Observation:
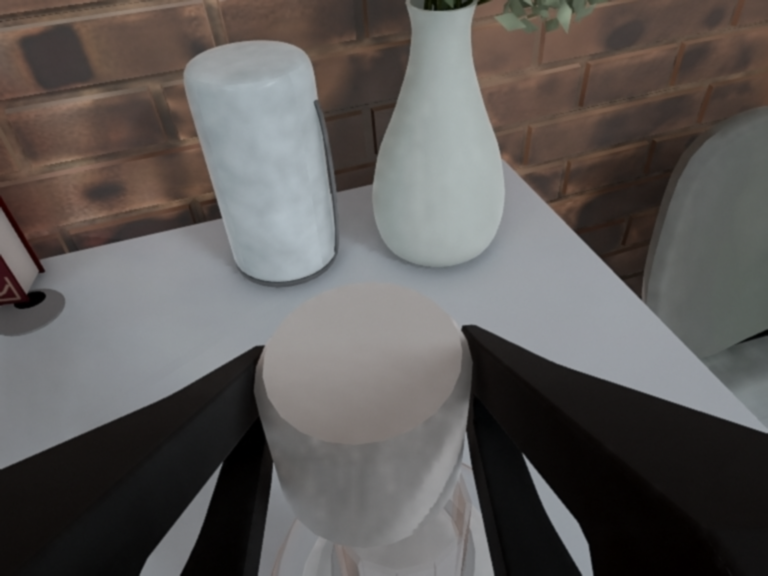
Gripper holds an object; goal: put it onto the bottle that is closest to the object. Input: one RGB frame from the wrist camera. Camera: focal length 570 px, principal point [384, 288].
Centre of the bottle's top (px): [399, 501]
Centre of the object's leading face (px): [370, 450]
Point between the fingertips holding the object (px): [367, 364]
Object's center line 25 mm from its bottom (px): [363, 370]
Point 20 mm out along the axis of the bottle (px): [396, 453]
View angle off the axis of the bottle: 27 degrees
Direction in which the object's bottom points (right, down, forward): [0.03, 0.73, 0.69]
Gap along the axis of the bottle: 23 mm
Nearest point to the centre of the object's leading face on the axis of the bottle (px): [395, 446]
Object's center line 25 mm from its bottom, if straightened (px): [361, 368]
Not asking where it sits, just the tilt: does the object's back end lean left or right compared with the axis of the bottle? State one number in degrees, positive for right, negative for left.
1
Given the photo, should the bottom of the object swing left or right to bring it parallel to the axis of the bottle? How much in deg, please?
Right, 1 degree
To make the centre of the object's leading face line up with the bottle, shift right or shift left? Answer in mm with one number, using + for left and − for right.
-5
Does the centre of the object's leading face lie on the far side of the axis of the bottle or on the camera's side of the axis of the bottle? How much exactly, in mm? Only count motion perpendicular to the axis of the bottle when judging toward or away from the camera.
0 mm
